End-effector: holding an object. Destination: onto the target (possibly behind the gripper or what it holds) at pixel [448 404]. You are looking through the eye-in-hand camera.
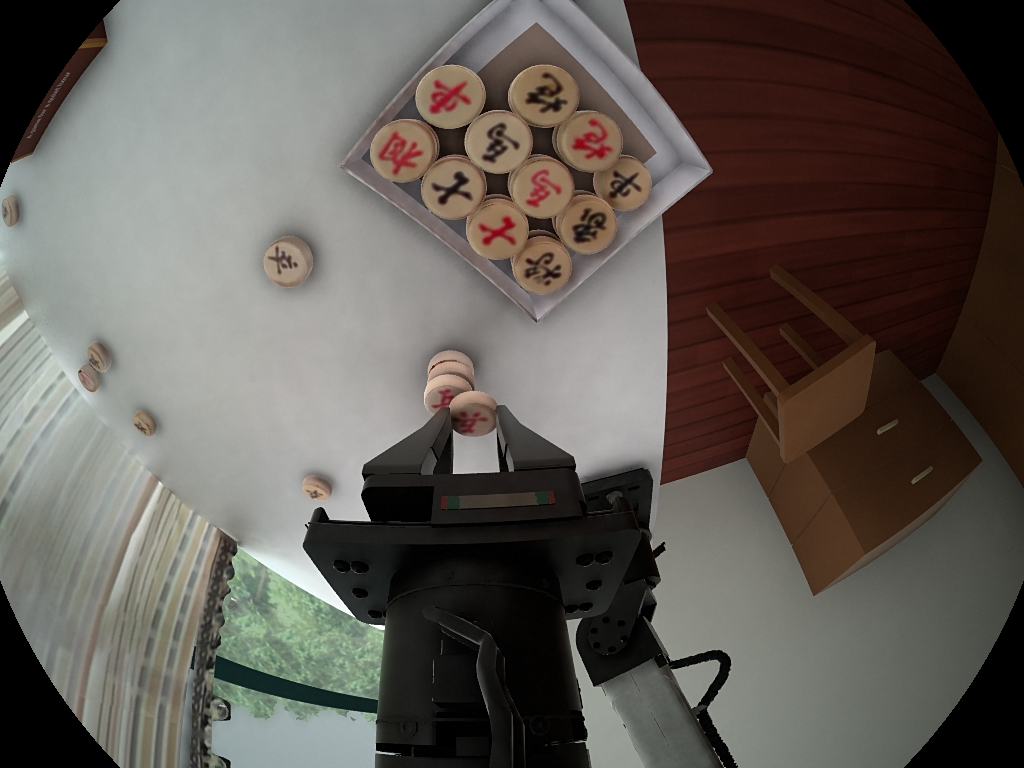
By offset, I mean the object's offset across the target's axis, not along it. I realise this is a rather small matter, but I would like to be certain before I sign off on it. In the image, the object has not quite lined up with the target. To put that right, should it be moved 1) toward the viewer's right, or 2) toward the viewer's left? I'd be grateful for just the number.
2
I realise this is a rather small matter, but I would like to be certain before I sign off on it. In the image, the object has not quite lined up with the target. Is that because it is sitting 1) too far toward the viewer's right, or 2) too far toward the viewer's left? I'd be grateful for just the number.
1
